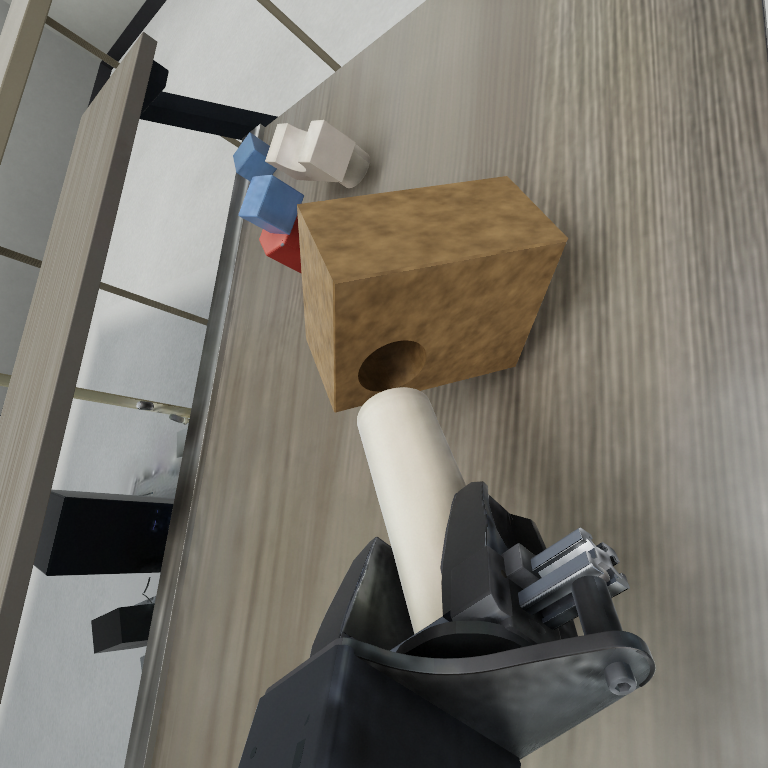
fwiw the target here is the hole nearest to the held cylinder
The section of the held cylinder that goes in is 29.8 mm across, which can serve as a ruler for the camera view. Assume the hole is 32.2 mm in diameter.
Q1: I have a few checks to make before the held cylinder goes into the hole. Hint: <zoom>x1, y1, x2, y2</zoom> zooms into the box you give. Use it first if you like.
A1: <zoom>210, 290, 550, 630</zoom>
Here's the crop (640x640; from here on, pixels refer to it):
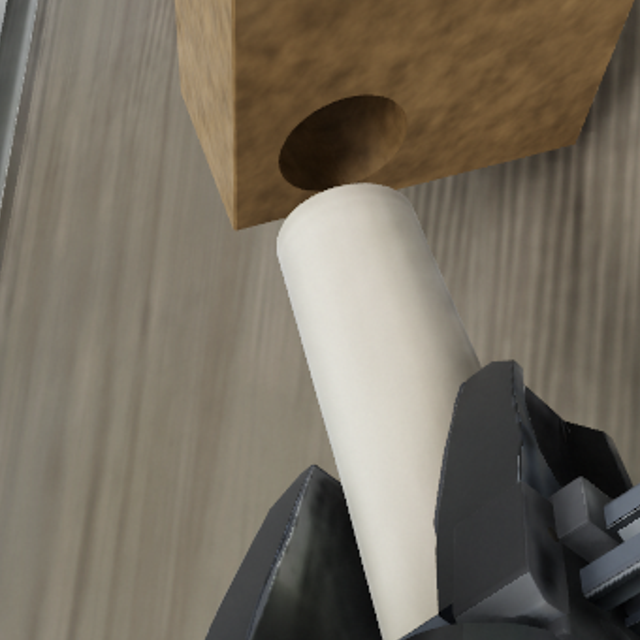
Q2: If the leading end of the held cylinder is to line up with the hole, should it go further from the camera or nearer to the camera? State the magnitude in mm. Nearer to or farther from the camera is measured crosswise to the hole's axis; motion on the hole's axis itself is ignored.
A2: Further, 11 mm
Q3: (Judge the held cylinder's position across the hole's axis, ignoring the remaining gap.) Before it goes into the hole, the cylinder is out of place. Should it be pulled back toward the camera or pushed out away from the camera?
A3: Pushed out
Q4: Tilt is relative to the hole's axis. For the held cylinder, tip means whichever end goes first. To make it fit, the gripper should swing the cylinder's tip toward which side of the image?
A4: Left
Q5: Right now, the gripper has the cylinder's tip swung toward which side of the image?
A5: Right
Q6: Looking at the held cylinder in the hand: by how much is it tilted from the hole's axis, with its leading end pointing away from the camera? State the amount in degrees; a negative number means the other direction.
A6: 9
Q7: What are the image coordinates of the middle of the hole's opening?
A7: (344, 145)
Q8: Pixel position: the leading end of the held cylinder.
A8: (346, 232)
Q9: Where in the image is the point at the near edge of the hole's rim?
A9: (326, 105)
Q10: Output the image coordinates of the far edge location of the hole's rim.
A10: (360, 180)
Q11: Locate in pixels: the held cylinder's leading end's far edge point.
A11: (365, 272)
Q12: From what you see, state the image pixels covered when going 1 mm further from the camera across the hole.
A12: 2.6
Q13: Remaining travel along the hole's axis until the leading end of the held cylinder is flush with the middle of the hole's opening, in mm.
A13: 28 mm
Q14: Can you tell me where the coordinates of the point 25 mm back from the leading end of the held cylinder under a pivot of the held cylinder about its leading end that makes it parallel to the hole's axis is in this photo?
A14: (393, 333)
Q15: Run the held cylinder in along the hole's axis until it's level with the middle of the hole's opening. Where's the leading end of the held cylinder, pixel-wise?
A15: (300, 134)
